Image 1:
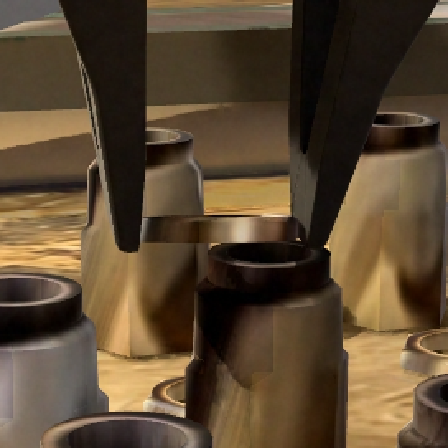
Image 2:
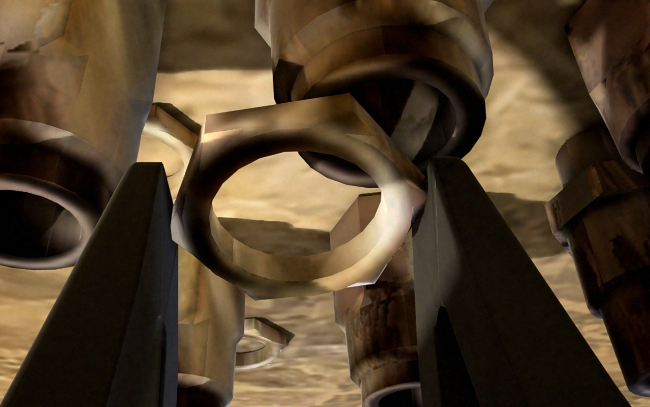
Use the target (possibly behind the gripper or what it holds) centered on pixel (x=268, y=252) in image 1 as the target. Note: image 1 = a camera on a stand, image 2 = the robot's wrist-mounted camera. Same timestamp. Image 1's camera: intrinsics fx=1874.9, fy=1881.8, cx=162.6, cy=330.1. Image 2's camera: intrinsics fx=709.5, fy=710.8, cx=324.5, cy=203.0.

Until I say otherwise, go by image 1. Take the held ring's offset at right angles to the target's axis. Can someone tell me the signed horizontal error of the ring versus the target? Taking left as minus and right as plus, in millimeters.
-8.6 mm

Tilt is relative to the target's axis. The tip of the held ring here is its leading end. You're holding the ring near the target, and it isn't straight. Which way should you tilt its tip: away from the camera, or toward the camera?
away

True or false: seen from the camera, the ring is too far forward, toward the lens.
True

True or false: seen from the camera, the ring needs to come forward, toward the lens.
False

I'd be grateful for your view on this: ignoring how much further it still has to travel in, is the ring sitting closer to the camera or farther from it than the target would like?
closer
